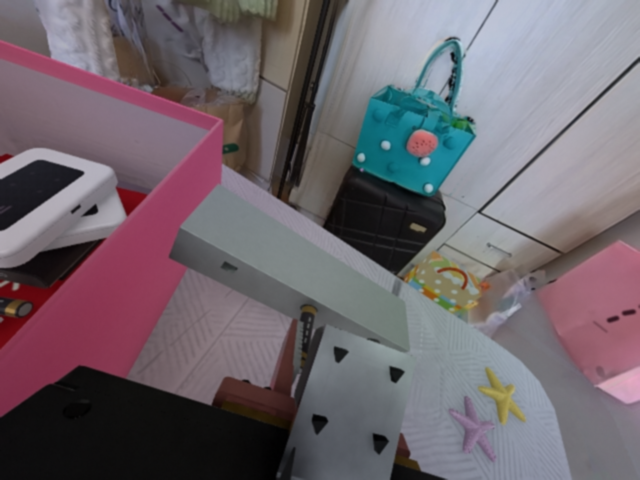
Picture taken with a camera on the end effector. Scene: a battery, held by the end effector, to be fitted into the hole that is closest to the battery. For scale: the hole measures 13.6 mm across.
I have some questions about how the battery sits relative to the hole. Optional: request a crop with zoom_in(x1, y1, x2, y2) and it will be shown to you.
zoom_in(260, 260, 360, 360)
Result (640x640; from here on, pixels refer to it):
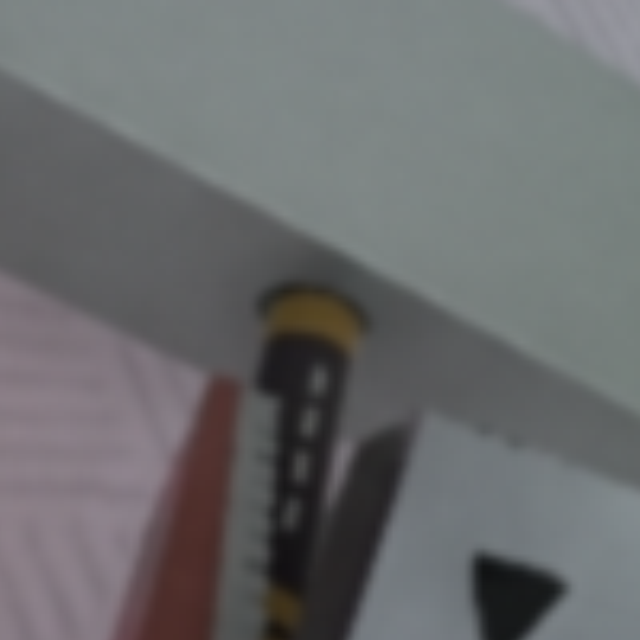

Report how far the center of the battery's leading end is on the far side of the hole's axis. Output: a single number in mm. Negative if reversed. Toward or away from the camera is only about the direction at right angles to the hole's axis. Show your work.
Leading end at (316, 312), hole at (312, 315)
Gap along the axis ≈ 2.2 mm
Pushed straight in, it lands at (320, 295)
Its miss has a component of 21.4 px nearer to the camera
Scale that way ≈ 4.27 px/mm
Offset = 21.4 / 4.27 = 5.0 mm
So: -5.0

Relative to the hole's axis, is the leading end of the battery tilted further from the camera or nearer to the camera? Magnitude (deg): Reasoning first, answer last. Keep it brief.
Leading end at (316, 312)
20 mm back along its center line: (282, 472)
If it were straight, that would be at (279, 482)
The difference has a component of 9.1 px nearer to the camera
At about 3.98 px/mm, that's 9.1 / 3.98 = 2.3 mm
Its tail end leans asin(2.3 / 20) = 7° that way, so its leading end points further from the camera
So: 7° further

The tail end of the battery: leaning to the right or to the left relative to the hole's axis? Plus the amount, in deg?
0°

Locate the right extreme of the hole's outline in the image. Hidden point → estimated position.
(369, 328)

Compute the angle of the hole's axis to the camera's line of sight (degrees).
62

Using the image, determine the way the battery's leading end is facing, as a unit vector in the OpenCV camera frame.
[0.15, -0.61, 0.78]
